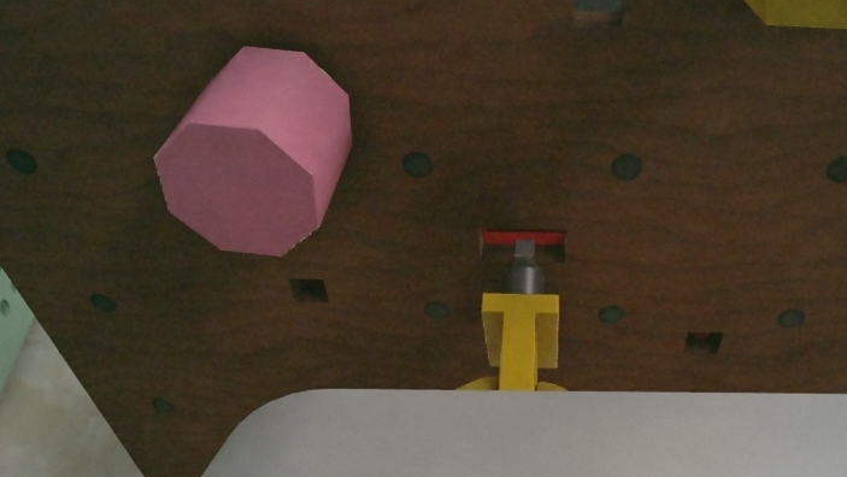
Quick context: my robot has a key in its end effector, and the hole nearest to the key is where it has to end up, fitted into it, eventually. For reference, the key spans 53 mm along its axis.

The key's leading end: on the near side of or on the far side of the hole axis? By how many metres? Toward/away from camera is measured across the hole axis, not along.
0.0004 m to the far side
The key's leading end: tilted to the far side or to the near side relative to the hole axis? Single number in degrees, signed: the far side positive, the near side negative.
-16
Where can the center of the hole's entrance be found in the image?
(522, 245)
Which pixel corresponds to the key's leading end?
(525, 260)
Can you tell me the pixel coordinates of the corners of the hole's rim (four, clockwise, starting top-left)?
(478, 228), (566, 229), (565, 262), (480, 260)
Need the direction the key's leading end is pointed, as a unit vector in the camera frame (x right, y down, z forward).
[0.06, -0.87, 0.48]
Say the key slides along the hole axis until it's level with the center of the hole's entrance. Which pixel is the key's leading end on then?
(526, 247)
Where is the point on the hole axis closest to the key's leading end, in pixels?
(521, 259)
